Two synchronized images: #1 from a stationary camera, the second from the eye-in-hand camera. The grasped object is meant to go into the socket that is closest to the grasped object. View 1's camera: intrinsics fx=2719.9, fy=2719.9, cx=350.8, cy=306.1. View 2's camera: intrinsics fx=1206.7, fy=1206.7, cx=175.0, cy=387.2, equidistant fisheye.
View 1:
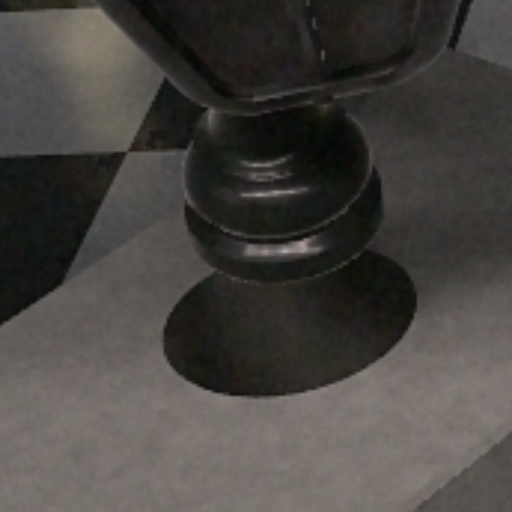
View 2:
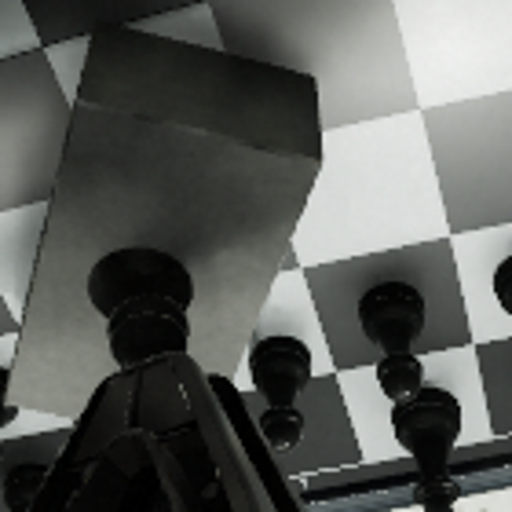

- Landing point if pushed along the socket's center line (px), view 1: (310, 323)
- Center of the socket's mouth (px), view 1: (289, 317)
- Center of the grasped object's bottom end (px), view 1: (287, 223)
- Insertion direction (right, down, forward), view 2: [0.05, -0.70, 0.72]
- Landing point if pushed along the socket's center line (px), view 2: (151, 290)
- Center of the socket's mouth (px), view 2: (140, 289)
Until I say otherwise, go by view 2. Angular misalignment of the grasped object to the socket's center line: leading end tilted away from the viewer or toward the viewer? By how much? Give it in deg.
3.2 deg toward
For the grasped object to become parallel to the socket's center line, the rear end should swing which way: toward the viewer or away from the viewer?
Toward
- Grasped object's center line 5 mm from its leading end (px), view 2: (148, 346)
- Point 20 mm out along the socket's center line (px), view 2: (130, 377)
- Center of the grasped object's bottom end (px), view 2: (148, 322)
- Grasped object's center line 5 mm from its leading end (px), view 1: (275, 159)
